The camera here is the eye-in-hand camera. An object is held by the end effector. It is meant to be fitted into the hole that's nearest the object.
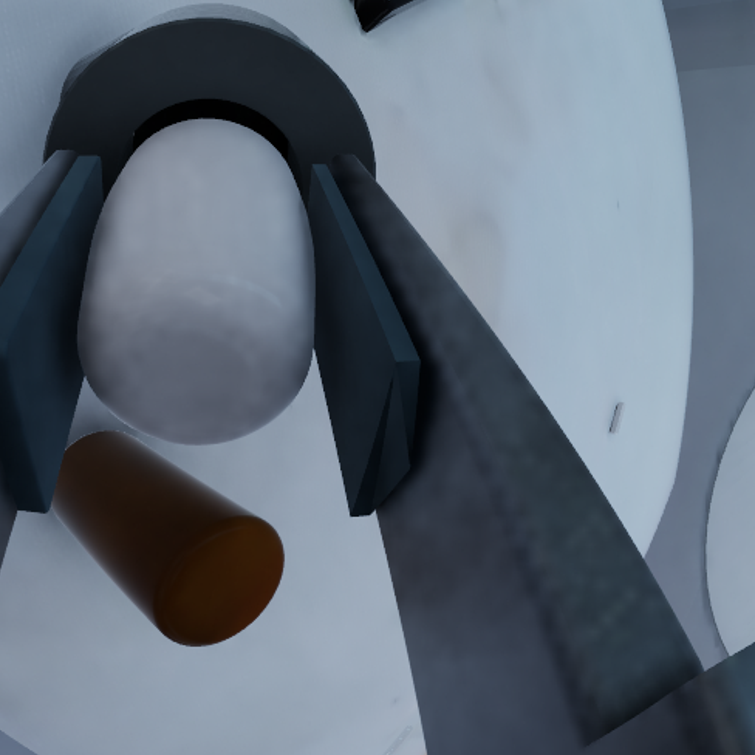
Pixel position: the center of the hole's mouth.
(208, 191)

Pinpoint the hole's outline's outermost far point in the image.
(203, 273)

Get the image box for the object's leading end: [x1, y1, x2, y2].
[117, 117, 298, 286]

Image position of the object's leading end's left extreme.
(116, 201)

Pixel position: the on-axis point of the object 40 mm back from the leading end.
(193, 354)

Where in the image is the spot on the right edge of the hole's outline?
(302, 196)

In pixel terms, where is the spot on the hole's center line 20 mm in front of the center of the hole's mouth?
(205, 248)

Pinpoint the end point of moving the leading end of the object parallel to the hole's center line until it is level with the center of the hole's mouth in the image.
(207, 203)

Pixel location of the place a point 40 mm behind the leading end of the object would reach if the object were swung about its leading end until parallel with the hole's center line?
(198, 363)

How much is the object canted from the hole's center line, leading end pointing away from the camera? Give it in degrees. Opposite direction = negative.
2

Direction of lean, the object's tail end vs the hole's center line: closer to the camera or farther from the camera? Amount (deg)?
closer, 2°

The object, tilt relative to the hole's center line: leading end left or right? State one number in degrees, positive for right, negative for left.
1

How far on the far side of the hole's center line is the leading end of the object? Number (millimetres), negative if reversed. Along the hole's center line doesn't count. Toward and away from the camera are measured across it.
2.2

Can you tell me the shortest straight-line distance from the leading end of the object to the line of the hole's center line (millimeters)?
2.2 mm
